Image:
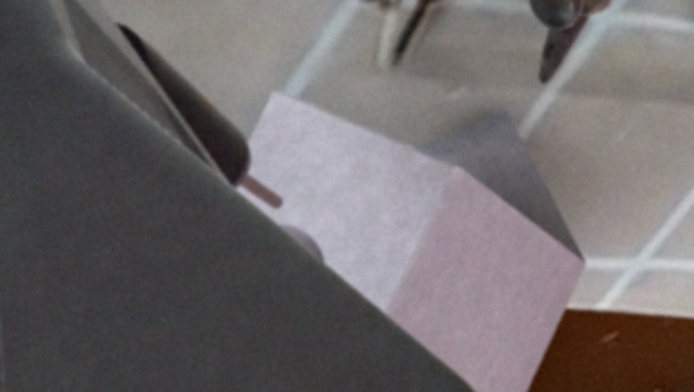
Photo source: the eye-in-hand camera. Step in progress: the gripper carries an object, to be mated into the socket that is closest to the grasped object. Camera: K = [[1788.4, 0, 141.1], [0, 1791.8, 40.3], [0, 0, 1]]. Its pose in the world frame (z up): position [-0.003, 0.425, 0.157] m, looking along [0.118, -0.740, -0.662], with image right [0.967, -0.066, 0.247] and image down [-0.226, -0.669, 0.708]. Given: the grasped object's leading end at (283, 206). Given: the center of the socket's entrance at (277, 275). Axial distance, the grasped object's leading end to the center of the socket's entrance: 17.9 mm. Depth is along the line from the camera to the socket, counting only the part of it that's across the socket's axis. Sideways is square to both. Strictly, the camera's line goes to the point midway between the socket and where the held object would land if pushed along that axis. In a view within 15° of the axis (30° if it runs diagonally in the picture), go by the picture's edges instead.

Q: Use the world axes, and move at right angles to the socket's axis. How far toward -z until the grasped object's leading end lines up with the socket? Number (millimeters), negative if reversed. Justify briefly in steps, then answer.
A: Move toward the bottom of the picture ≈ 6.6 mm, along [-0.66, -0.51, 0.55]
Move further from the camera ≈ 6.2 mm, along [-0.58, -0.13, -0.81]
z: 6.6 × 0.55 + 6.2 × -0.81 = -1.4 mm
Final answer: +1.4

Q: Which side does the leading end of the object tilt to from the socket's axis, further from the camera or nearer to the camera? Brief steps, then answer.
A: Leading end at (283, 206)
10 mm back along its center line: (236, 174)
If it were straight, that would be at (239, 181)
The difference has a component of 5.5 px further from the camera
At about 9.27 px/mm, that's 5.5 / 9.27 = 0.6 mm
Its rear end leans asin(0.6 / 10) = 3° that way, so its leading end points nearer to the camera
Final answer: Nearer

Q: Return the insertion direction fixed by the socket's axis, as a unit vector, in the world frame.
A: [0.49, -0.85, -0.21]

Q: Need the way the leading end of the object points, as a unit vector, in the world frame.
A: [0.49, -0.86, -0.14]

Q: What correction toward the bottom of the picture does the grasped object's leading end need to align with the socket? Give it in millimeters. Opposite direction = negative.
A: +6.6

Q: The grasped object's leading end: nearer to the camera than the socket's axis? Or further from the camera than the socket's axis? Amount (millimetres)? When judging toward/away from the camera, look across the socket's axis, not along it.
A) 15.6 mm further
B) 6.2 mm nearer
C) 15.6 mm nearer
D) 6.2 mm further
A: B

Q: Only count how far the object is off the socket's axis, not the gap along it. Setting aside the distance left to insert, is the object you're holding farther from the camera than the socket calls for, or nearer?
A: Nearer

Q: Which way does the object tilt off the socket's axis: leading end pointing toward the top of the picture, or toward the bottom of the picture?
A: Down

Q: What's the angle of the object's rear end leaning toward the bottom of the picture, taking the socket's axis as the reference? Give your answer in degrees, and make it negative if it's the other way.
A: -3

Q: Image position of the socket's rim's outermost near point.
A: (319, 298)

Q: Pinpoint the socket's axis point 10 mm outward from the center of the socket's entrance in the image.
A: (238, 256)

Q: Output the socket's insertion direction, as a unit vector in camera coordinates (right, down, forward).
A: [0.48, 0.31, 0.82]

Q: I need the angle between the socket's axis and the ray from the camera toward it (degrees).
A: 27

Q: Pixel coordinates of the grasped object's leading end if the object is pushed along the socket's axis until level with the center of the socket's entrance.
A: (352, 245)

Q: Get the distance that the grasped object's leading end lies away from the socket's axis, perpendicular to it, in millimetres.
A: 9.1
